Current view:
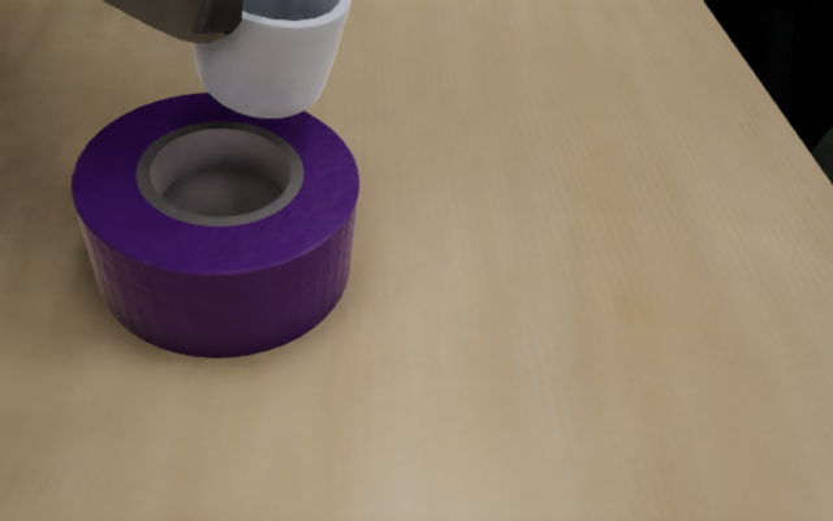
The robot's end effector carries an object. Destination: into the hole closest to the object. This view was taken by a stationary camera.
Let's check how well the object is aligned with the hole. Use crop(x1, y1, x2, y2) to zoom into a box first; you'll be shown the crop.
crop(90, 0, 430, 340)
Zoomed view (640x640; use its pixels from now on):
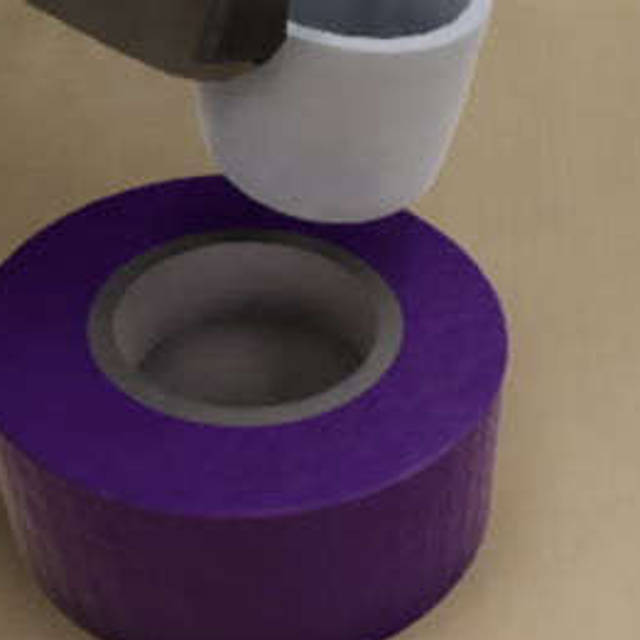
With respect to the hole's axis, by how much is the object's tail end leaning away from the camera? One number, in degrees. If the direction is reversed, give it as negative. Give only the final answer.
-4.9
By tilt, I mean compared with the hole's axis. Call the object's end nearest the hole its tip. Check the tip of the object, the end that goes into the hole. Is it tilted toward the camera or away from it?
Away from it
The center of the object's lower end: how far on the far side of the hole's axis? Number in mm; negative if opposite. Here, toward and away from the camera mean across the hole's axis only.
+9.6
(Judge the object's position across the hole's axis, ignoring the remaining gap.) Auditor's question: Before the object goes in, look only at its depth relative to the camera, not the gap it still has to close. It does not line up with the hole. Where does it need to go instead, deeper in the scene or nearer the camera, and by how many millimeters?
Nearer the camera, 9.6 mm
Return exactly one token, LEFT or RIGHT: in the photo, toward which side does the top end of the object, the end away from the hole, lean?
RIGHT
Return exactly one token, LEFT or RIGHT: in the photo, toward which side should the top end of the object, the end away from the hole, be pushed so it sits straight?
LEFT
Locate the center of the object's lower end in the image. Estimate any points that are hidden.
(322, 152)
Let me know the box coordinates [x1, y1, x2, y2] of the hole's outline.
[113, 242, 378, 408]
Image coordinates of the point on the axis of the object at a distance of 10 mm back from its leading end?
(331, 73)
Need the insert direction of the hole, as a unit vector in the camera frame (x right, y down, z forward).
[-0.15, 0.68, 0.72]
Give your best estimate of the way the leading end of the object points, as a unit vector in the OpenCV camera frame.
[-0.26, 0.61, 0.75]
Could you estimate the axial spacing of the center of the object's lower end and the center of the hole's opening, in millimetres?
15.5 mm
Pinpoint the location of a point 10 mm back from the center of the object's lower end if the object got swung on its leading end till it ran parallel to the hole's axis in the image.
(321, 68)
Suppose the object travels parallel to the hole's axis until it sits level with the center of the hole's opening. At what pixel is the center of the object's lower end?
(325, 266)
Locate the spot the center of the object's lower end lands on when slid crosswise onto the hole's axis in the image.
(240, 203)
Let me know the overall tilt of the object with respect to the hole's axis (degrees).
7.4°
